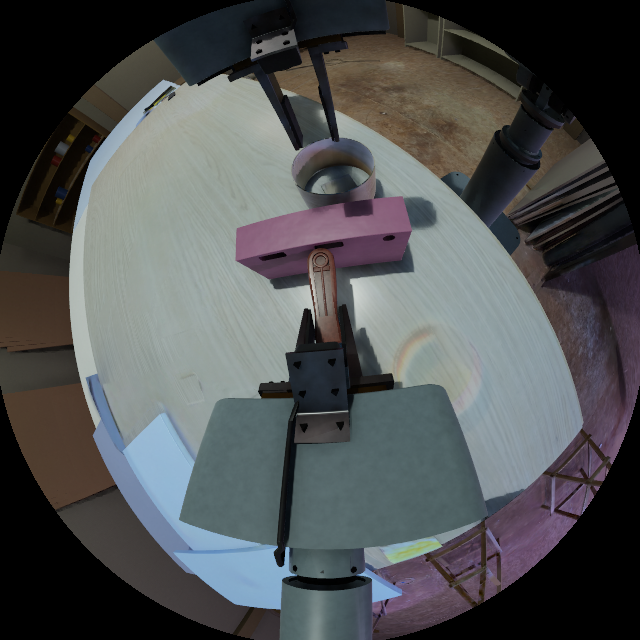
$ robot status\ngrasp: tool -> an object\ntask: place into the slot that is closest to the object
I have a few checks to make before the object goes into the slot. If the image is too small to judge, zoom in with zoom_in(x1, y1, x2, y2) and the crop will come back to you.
zoom_in(260, 220, 380, 340)
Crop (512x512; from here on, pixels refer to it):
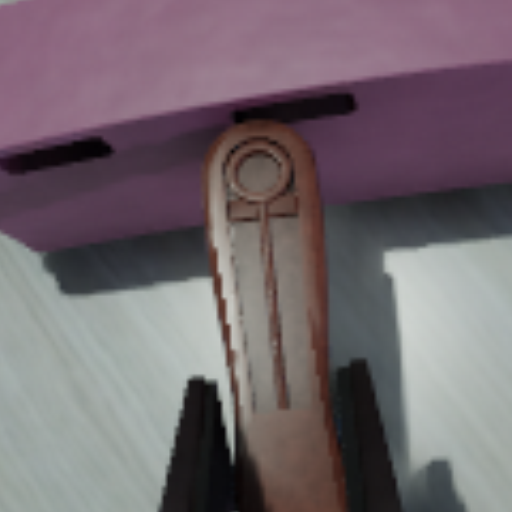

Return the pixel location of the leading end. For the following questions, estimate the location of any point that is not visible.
[254, 125]

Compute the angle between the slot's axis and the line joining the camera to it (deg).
65.9

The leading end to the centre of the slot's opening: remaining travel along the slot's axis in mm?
0.2 mm

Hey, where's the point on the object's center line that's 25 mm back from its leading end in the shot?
[264, 219]

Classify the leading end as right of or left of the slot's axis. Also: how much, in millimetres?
9.6 mm left

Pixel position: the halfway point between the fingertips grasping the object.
[284, 423]

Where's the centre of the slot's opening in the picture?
[292, 111]

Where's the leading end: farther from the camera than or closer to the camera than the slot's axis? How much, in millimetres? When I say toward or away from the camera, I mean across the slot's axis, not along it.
Hard to tell from this view: probably between 2.0 mm farther and 14.0 mm farther. A closer look or another angle would help.
